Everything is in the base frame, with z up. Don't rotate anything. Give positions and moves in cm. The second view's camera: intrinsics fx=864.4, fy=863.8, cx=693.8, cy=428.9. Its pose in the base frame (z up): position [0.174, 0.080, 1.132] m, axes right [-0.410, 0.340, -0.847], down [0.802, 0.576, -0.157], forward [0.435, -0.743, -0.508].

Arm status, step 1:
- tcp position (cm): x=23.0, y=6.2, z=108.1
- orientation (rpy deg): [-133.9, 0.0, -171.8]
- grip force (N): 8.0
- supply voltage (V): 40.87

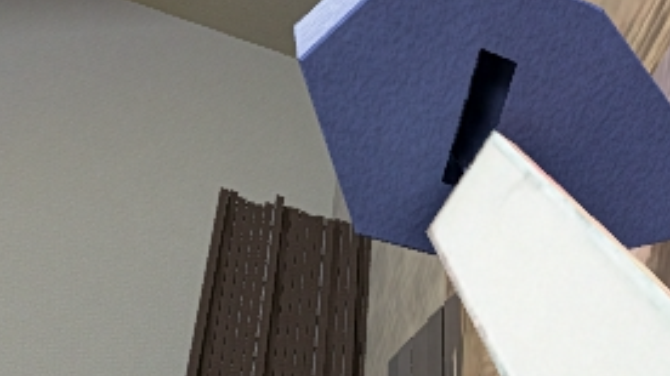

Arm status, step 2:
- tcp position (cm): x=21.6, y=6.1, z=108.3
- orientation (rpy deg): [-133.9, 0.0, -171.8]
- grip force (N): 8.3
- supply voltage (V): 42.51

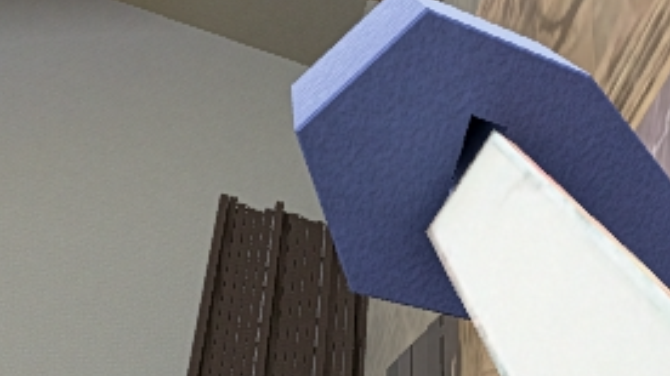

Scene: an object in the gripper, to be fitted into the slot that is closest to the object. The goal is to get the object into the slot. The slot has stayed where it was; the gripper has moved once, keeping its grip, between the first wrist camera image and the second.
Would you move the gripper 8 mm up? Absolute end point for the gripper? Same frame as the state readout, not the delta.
x=21.6, y=6.1, z=109.1
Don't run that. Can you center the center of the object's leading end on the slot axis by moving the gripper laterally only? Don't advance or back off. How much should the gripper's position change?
x=0.0, y=0.0, z=0.0
